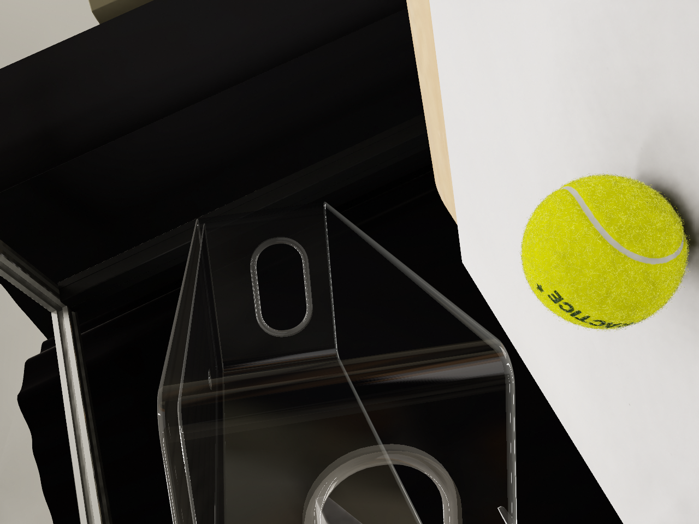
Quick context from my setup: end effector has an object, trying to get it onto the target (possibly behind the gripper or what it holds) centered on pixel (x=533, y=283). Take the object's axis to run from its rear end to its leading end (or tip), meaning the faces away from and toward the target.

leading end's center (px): [382, 354]

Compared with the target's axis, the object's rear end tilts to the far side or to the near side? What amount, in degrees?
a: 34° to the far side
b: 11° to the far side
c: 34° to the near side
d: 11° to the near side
d

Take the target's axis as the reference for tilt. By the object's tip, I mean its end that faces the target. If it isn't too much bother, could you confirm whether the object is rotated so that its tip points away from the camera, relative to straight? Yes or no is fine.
Yes
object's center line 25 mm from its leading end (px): [322, 363]
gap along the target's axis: 71.6 mm

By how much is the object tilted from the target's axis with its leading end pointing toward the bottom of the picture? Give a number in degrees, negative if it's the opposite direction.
16

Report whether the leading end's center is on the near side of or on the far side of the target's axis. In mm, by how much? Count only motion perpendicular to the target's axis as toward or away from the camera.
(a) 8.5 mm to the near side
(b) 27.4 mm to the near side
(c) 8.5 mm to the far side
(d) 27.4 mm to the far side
a

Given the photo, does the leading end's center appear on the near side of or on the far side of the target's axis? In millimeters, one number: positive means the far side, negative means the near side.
-8.5
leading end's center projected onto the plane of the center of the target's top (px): [538, 281]

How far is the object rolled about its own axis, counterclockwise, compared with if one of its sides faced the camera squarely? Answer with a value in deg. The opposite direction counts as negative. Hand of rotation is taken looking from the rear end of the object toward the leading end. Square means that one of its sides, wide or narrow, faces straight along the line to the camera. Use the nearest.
-22
